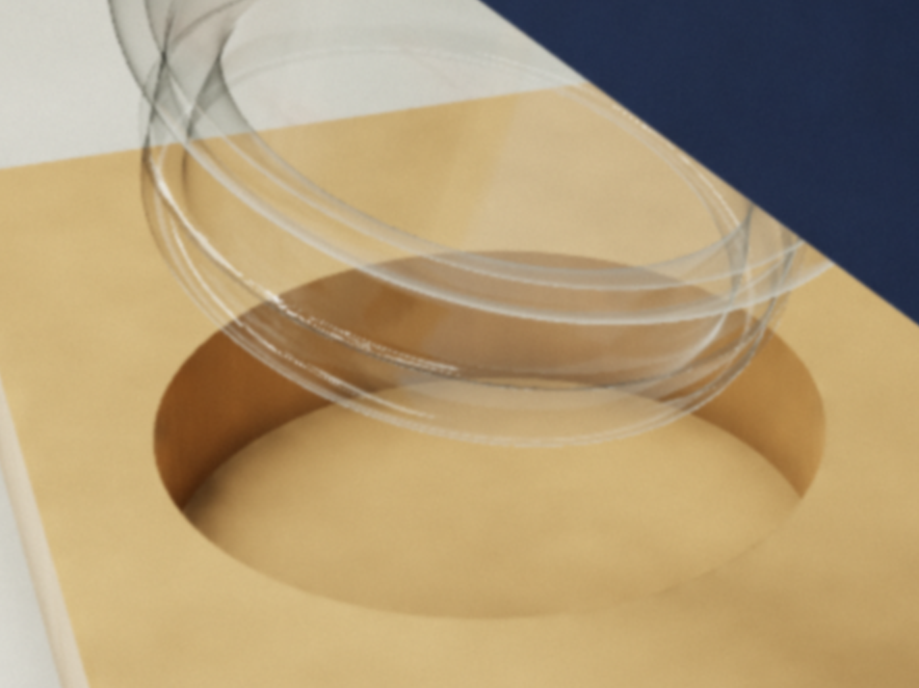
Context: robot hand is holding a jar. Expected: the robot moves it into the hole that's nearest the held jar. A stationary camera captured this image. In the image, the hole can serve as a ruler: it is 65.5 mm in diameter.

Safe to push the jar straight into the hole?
No. Tilt the jar's top 14.6° left and 8.3° farther from the camera, pivoting on its leading end. Shift the jar 2.7 mm right and 1.2 mm closer to the camera. Then push it straight in.
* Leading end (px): [455, 233]
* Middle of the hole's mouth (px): [488, 419]
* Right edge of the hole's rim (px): [824, 410]
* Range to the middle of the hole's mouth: 32.6 cm
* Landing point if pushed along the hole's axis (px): [460, 413]
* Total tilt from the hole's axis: 16.7°
